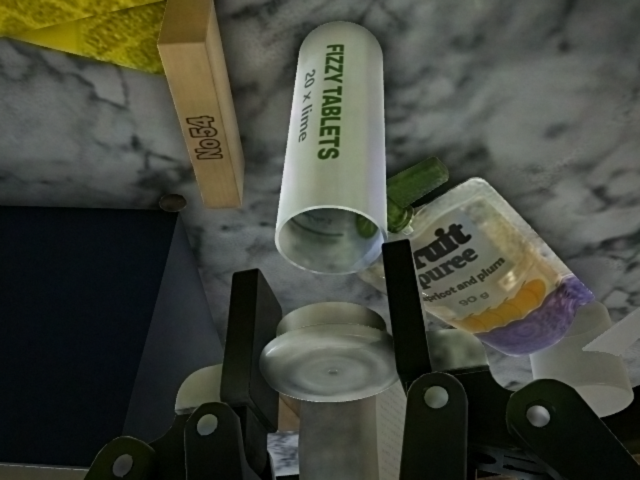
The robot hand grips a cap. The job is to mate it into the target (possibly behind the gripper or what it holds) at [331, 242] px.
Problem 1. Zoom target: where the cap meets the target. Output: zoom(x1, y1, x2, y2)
zoom(210, 190, 460, 440)
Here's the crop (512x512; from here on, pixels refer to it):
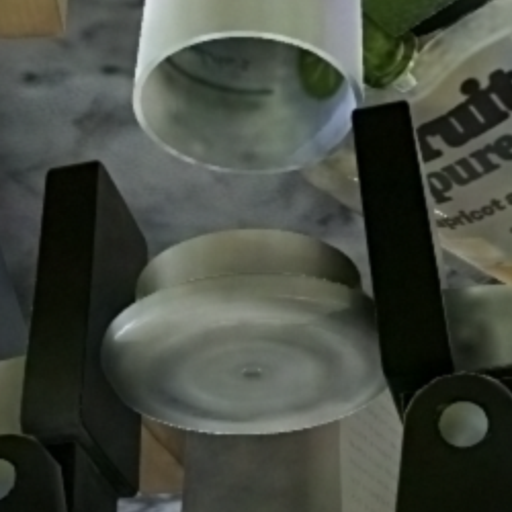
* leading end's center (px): x=248, y=291
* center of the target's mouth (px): x=247, y=107
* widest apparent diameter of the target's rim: 216 px
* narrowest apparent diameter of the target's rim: 133 px
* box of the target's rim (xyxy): [139, 36, 355, 169]
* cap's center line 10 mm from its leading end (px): x=251, y=366
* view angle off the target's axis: 52°
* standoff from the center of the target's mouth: 23 mm
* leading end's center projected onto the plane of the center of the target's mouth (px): x=255, y=139

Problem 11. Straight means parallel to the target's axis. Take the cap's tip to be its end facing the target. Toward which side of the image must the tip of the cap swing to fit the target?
Right

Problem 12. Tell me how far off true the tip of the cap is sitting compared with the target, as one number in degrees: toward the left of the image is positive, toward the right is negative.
4°

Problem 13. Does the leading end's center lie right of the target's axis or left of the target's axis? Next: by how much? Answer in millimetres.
right, 1 mm

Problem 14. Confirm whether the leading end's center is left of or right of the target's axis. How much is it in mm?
right, 1 mm

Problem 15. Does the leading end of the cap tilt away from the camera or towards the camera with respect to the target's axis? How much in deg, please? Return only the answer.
away, 1°

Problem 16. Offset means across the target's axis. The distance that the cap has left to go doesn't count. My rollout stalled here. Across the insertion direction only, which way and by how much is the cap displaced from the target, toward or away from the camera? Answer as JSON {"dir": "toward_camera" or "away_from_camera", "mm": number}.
{"dir": "away_from_camera", "mm": 7}

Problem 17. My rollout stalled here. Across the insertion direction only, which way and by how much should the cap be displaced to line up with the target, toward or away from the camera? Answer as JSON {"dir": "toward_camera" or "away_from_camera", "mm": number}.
{"dir": "toward_camera", "mm": 7}
